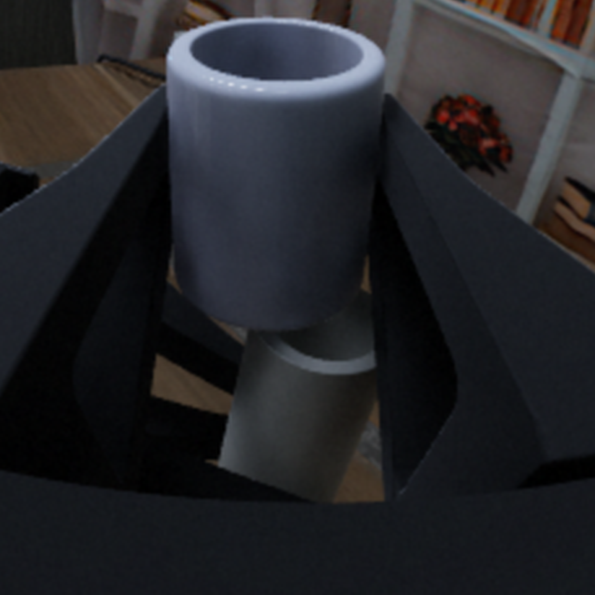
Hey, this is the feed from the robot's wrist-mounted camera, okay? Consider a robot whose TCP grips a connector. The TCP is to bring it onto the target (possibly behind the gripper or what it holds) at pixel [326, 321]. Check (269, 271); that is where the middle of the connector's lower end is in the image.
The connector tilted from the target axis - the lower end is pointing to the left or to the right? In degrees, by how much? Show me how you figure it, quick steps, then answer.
Lower end at (269, 271)
30 mm back along its center line: (274, 120)
If it were straight, that would be at (300, 122)
The difference has a component of 25.4 px to the left
At about 6.33 px/mm, that's 25.4 / 6.33 = 4.0 mm
Its back end leans asin(4.0 / 30) = 8° that way, so its lower end points to the right
Answer: 8° right

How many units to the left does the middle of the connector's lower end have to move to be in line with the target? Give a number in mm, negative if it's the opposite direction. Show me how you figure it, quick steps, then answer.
Lower end at (269, 271), target at (326, 321)
Gap along the axis ≈ 4.0 mm
Pushed straight on, it lands at (265, 287)
Its miss has a component of 67.8 px to the left
Scale that way ≈ 5.7 px/mm
Offset = 67.8 / 5.7 = 11.9 mm
Answer: -11.9

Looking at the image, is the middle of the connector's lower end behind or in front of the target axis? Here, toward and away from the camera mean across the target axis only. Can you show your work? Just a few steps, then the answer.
Lower end at (269, 271), target at (326, 321)
Gap along the axis ≈ 4.0 mm
Pushed straight on, it lands at (265, 287)
Its miss has a component of 18.6 px away from the viewer
Scale that way ≈ 3.51 px/mm
Offset = 18.6 / 3.51 = 5.3 mm
Answer: behind

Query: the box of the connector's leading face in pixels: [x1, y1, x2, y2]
[174, 219, 362, 334]

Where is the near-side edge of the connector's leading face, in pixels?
(249, 332)

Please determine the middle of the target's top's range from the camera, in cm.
12.4 cm
